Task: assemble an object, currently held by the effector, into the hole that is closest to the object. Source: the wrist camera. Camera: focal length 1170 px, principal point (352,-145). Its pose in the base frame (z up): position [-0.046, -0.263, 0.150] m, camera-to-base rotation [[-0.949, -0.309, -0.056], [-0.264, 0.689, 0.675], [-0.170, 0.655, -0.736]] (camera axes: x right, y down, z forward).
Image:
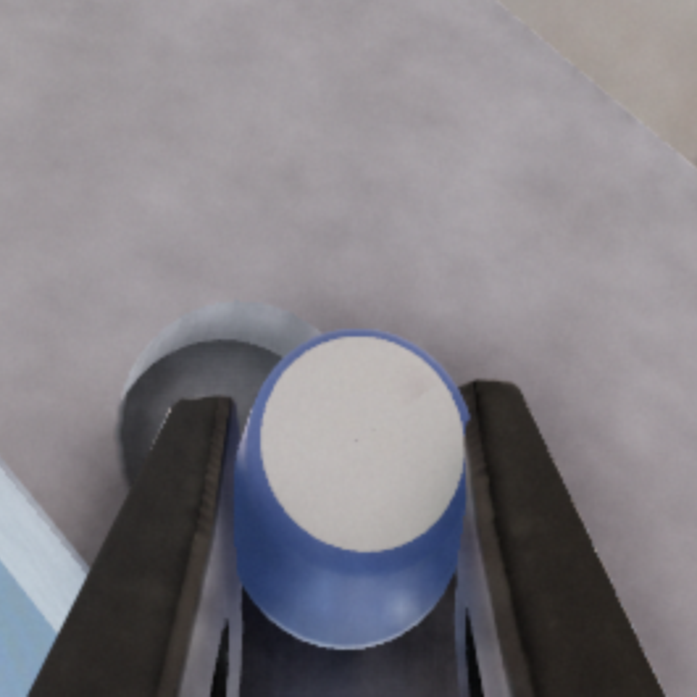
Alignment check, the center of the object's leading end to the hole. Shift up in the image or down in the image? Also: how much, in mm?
9.0 mm up
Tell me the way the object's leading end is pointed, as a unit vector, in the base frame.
[-0.17, 0.98, -0.02]
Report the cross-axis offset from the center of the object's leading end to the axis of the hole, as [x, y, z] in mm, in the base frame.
[8.5, 0.0, -7.6]
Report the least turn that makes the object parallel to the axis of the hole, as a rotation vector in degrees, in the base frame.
[1, 0, -10]
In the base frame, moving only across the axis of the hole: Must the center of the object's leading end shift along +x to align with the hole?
Yes
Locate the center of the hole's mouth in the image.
(245,425)
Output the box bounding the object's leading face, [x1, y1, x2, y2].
[224, 386, 463, 650]
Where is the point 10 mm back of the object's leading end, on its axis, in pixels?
(355,464)
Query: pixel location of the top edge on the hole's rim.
(253,301)
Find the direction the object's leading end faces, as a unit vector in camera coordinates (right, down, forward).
[-0.09, 0.72, 0.69]
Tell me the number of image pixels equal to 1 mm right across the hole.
10.7
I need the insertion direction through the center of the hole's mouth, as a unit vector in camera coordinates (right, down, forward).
[-0.26, 0.69, 0.67]
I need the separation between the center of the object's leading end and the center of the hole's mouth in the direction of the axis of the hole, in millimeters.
9.2
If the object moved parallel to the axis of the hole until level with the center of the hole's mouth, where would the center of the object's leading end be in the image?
(317,541)
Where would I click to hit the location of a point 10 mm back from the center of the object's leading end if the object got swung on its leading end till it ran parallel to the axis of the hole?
(378,468)
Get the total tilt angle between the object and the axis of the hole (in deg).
10
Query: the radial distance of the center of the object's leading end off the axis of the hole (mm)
11.4
